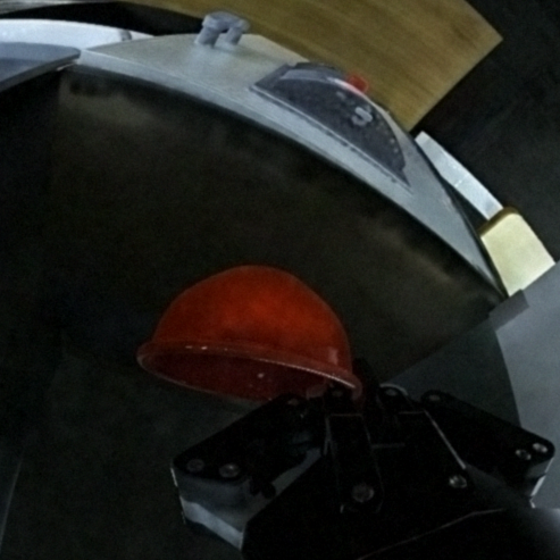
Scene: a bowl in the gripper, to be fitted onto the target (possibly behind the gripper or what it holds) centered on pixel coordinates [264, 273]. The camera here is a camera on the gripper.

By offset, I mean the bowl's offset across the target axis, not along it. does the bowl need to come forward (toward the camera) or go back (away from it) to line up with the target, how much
back, 2.1 mm
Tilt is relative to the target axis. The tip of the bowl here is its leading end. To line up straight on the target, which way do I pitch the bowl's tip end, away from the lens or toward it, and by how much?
Away from the lens, 17.8°
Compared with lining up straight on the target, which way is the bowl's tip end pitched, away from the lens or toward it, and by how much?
Toward the lens, 17.8°
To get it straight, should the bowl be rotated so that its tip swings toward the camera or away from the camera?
Away from the camera
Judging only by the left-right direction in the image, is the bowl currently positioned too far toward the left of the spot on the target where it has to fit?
No
